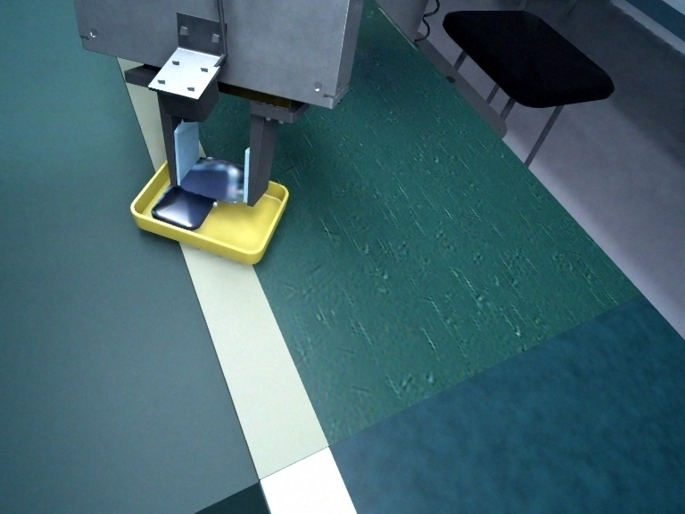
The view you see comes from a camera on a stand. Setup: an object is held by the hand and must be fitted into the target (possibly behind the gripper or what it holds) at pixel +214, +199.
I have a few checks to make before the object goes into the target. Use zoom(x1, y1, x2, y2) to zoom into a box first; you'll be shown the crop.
zoom(130, 50, 410, 330)
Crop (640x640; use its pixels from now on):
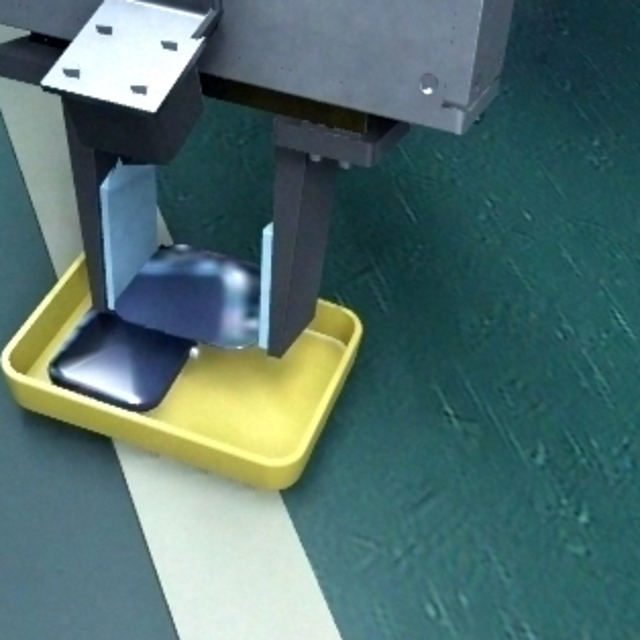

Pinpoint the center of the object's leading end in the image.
[205, 298]

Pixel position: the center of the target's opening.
[192, 340]

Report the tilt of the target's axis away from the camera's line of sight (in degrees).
42 degrees

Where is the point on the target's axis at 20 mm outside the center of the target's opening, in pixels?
[191, 295]

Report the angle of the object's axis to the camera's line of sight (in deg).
49 degrees

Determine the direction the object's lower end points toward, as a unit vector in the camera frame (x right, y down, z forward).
[-0.09, 0.62, 0.78]

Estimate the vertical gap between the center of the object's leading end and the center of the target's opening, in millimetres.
11 mm

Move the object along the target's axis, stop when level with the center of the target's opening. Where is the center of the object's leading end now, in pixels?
[206, 322]

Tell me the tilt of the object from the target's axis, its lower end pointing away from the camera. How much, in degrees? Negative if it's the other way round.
-4

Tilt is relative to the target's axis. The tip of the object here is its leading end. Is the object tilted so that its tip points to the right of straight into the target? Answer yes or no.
yes

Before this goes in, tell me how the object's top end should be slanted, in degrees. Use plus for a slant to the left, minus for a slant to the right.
-7°

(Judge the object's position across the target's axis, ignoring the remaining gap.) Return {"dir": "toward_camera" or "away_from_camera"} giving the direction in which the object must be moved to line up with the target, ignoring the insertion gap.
{"dir": "toward_camera"}

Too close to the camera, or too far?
Too far.

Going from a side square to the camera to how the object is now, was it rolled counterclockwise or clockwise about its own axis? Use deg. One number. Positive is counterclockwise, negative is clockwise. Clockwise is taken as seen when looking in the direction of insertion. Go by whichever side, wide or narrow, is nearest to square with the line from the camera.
-33

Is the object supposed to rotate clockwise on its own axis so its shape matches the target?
No

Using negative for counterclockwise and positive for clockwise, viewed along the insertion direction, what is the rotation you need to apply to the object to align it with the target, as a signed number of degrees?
-2°
